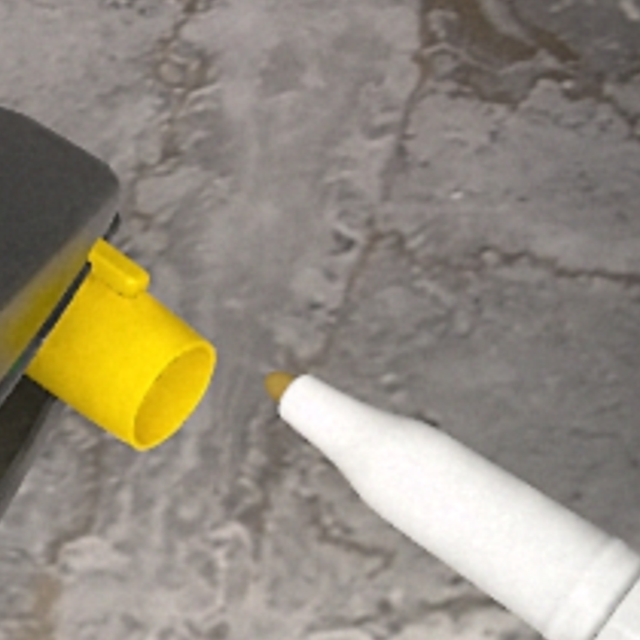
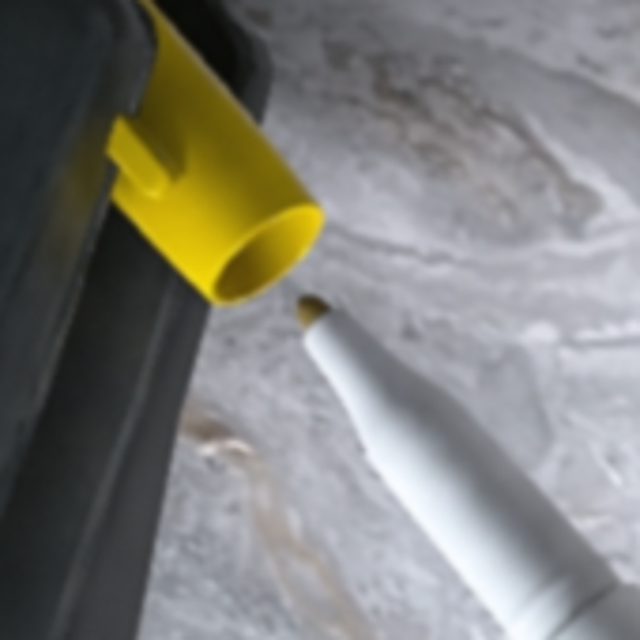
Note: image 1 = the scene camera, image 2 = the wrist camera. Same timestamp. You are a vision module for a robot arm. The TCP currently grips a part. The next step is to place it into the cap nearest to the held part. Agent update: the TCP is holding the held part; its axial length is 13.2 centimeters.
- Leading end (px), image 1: (266, 376)
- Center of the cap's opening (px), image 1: (173, 397)
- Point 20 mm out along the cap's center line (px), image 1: (363, 534)
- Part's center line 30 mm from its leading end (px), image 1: (588, 593)
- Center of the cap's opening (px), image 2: (267, 255)
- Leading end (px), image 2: (300, 297)
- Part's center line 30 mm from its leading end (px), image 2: (562, 604)
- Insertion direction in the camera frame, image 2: [-0.66, -0.74, 0.16]
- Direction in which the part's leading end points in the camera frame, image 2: [-0.65, -0.74, 0.17]
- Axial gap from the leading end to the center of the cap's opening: 6.4 mm
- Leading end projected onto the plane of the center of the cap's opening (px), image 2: (244, 234)
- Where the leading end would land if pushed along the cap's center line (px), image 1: (206, 334)

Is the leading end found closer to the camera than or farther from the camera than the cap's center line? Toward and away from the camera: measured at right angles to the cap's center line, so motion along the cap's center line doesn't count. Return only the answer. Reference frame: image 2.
Closer

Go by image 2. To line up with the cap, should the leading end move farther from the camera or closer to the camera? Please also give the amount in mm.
Farther, 6.1 mm

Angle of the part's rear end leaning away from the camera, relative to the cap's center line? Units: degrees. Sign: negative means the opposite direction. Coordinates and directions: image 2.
-1

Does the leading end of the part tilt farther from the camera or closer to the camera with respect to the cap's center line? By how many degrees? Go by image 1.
Farther, 1 degree
